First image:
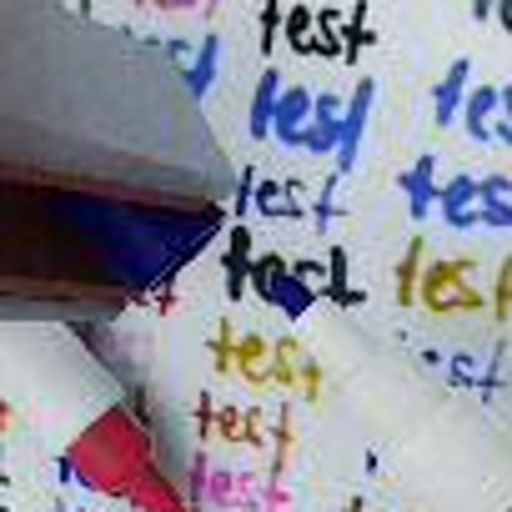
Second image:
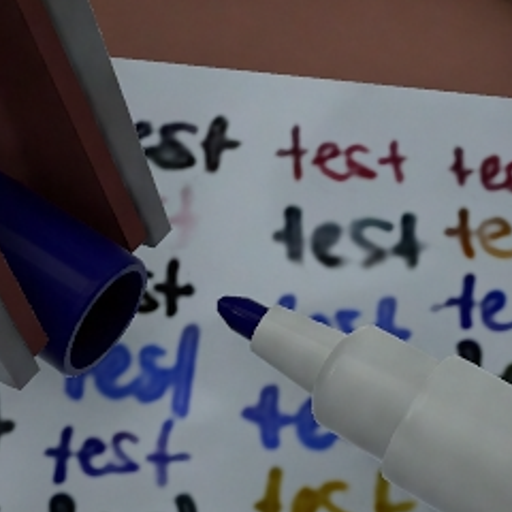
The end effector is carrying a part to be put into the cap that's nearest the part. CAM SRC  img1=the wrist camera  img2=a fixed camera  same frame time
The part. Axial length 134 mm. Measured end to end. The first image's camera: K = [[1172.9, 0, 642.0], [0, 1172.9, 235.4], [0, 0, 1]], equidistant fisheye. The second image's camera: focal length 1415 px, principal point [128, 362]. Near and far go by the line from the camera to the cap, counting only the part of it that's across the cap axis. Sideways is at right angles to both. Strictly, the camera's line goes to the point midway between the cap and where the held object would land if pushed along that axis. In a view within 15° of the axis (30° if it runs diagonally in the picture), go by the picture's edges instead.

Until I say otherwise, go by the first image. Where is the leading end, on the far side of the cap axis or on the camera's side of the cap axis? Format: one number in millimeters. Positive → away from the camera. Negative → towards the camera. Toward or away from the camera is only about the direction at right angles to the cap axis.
-6.2

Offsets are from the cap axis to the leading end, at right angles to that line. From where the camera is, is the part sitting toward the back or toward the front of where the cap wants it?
front

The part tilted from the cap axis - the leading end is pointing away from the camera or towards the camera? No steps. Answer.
away

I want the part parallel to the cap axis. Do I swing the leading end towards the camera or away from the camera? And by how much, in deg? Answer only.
towards, 4 degrees

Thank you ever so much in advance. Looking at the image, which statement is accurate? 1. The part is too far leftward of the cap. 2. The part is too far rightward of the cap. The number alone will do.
2

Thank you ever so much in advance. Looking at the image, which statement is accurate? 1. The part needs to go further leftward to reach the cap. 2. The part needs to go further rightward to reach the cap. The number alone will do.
1
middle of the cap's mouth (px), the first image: [186, 258]
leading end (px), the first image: [270, 271]
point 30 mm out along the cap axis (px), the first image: [342, 425]
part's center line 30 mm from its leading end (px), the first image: [434, 444]
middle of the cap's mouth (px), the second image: [106, 320]
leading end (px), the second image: [216, 300]
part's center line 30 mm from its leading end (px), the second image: [442, 429]
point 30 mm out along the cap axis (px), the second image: [317, 463]
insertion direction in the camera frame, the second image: [-0.78, -0.54, 0.31]
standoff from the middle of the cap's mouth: 9.2 mm
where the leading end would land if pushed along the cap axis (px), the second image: [154, 259]
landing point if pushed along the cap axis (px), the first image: [222, 217]
